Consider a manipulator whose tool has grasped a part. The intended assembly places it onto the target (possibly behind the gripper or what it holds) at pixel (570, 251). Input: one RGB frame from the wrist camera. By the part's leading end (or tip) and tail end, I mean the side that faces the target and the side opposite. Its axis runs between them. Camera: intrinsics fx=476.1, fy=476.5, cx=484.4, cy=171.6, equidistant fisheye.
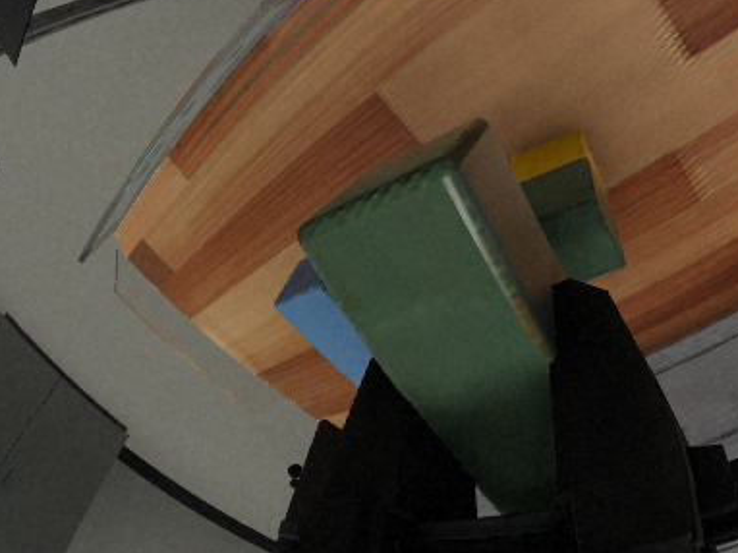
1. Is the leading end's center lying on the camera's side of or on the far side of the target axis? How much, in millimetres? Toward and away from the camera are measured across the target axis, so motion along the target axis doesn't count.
Camera's side, 14 mm
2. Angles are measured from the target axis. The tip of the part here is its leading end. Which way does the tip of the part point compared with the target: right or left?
Right
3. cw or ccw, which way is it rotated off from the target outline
cw
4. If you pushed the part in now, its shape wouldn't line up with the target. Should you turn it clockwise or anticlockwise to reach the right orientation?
Turn it anticlockwise.
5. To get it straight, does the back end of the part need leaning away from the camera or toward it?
Away from the camera
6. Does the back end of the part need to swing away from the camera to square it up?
Yes
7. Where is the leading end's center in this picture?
(516, 320)
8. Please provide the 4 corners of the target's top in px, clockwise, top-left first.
(504, 235), (593, 195), (631, 265), (549, 298)
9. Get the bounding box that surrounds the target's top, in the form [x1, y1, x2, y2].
[504, 195, 631, 298]
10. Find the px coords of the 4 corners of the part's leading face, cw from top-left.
(360, 175), (485, 113), (639, 425), (534, 452)
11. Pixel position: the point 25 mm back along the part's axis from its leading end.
(499, 398)
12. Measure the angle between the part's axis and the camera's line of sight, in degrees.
36°
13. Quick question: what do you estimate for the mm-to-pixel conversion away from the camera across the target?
2.5
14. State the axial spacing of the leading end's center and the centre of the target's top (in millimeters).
43 mm
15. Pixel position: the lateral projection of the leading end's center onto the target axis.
(579, 359)
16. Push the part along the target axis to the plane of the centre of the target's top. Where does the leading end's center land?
(520, 214)
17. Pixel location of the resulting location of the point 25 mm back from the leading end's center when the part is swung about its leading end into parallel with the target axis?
(510, 415)
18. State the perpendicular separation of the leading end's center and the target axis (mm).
20 mm
